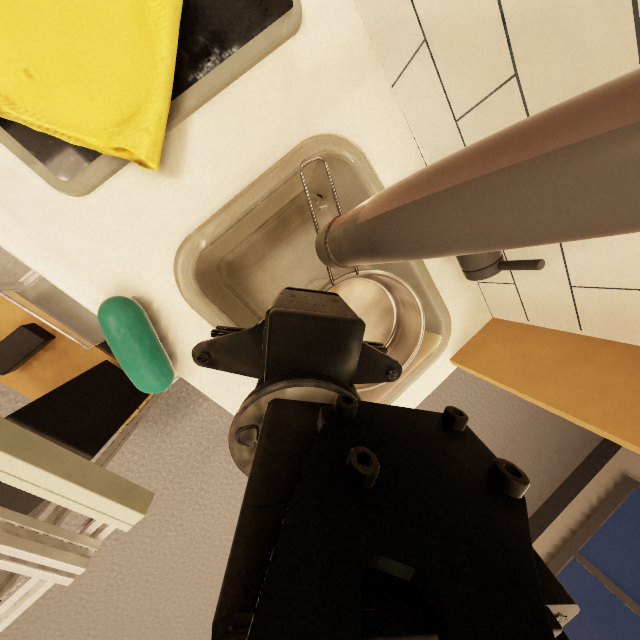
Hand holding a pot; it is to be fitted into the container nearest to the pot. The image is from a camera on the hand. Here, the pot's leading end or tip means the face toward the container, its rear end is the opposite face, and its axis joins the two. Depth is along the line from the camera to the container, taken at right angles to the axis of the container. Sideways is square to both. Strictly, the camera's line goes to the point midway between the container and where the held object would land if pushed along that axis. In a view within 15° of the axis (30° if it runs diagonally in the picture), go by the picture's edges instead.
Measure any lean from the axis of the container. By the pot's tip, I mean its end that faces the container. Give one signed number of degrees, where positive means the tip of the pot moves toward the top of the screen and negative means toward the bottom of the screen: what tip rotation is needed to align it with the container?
-8

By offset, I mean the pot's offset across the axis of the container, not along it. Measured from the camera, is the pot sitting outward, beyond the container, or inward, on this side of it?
Outward

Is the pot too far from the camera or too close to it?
Too far from the camera, by 4.8 mm.

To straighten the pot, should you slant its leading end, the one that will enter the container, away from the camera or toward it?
toward

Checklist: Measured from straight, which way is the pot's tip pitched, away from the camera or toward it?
The tip is pitched 2° away from the camera.

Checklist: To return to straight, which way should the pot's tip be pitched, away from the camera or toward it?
The tip should be pitched 2° toward the camera.

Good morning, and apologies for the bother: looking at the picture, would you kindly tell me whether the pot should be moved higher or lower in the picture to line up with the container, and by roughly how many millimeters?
Higher, by 8.6 mm

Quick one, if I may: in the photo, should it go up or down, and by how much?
Up, 8.6 mm
